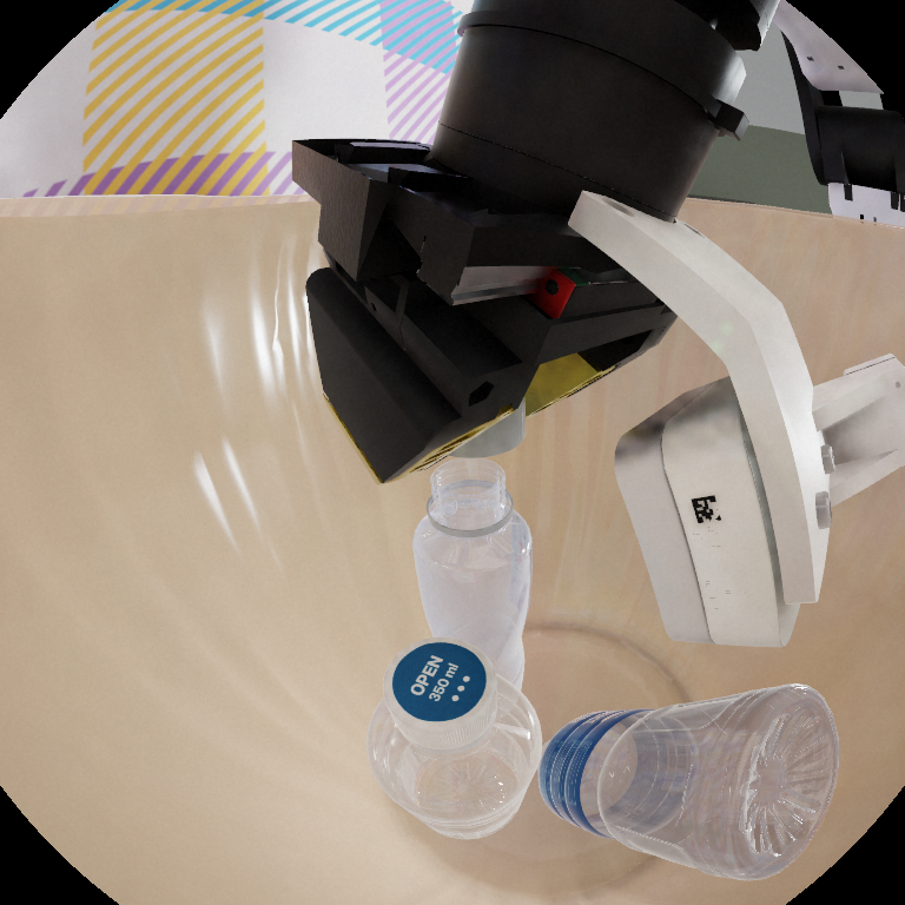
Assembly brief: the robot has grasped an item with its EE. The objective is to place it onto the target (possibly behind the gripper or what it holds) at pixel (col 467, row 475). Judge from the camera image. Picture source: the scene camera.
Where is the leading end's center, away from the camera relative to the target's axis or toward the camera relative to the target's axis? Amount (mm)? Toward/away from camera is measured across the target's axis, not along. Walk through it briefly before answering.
Leading end at x=474, y=433, target at x=467, y=475
Gap along the axis ≈ 19.2 mm
Pushed straight on, it lands at x=477, y=480
Its miss has a component of 5.7 px toward the camera
Scale that way ≈ 1.43 px/mm
Offset = 5.7 / 1.43 = 4.0 mm
So: Toward, 4.0 mm
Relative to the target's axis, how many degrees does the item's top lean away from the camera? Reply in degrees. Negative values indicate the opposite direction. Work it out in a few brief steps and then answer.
Leading end at x=474, y=433
10 mm back along its center line: x=473, y=406
If it were straight, that would be at x=473, y=406
The difference has a component of 0.0 px away from the camera
At about 1.12 px/mm, that's 0.0 / 1.12 = 0.0 mm
Its top leans asin(0.0 / 10) = 0° that way
So: 0
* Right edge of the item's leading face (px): x=524, y=430
